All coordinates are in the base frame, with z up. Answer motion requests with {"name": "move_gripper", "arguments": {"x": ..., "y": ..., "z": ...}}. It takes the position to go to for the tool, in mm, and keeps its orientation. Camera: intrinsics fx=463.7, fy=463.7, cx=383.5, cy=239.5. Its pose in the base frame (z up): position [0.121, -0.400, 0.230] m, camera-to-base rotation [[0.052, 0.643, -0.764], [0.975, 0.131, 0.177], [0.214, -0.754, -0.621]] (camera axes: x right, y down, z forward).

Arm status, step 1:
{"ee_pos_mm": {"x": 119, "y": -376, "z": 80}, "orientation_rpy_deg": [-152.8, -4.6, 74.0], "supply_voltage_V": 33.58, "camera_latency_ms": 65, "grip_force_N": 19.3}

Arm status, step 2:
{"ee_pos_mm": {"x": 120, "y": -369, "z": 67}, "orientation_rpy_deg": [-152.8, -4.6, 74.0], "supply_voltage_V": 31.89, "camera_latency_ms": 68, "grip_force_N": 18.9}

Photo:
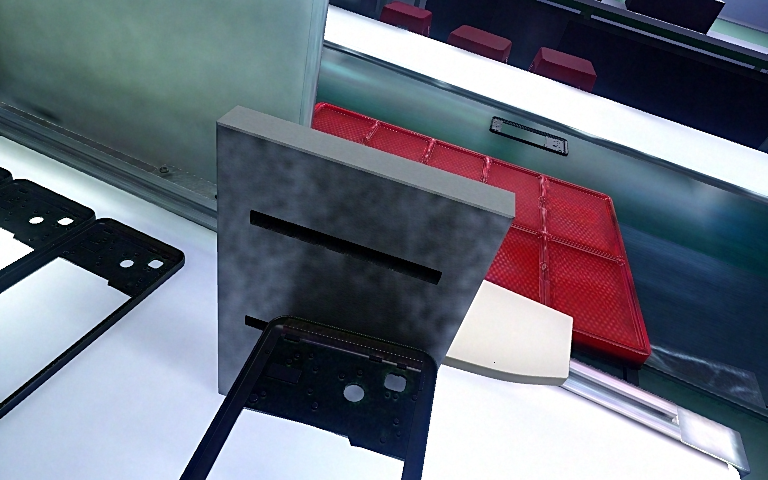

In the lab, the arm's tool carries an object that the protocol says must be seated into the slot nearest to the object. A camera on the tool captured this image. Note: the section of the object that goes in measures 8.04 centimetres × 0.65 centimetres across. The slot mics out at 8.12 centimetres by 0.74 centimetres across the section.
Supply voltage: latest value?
31.89 V
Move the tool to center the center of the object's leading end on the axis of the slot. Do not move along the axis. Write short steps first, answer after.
Now at {"x": 120, "y": -369, "z": 67}
Move by {"x": -4, "y": -14, "z": -16}
x: 120 - 4 = 116
y: -369 - 14 = -383
z: 67 - 16 = 51
So: {"name": "move_gripper", "arguments": {"x": 116, "y": -383, "z": 51}}
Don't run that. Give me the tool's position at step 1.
{"x": 119, "y": -376, "z": 80}
